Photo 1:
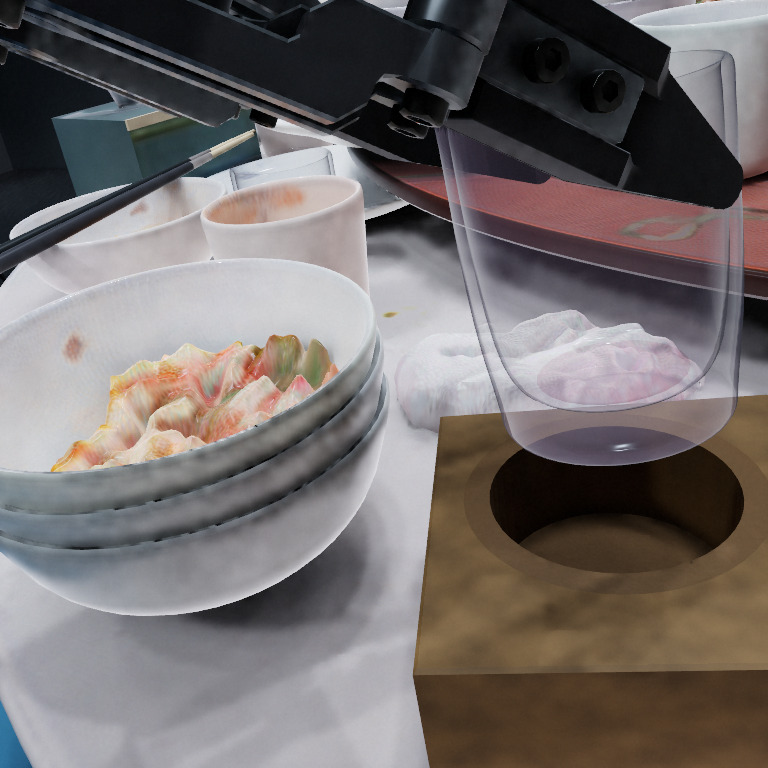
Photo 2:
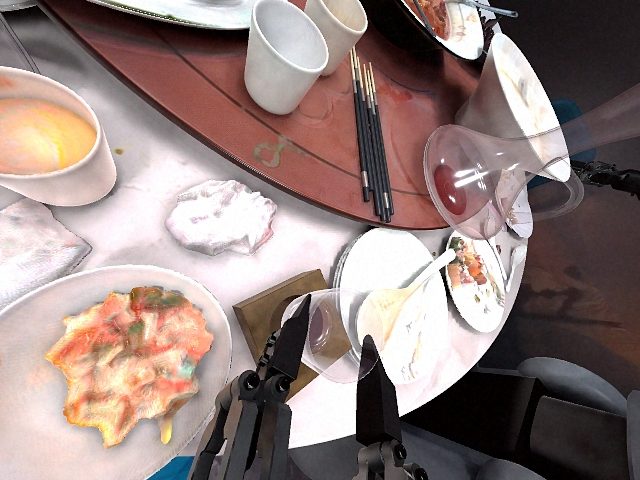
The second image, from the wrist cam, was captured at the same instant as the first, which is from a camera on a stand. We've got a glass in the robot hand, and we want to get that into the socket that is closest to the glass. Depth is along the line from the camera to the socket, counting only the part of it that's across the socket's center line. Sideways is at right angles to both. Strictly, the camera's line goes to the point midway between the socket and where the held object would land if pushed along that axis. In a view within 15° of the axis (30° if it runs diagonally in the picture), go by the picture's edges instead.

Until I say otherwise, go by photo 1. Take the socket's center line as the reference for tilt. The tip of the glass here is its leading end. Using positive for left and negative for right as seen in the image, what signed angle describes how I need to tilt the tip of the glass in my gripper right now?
5.0°
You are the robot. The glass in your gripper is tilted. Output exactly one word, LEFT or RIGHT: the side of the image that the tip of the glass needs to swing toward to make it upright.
LEFT
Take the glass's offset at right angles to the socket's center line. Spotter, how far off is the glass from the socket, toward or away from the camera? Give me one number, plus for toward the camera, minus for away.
-2.3 mm
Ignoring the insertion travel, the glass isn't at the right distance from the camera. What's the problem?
It's too far from the camera.
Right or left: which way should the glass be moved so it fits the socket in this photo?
left
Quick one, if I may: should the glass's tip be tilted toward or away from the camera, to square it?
Away
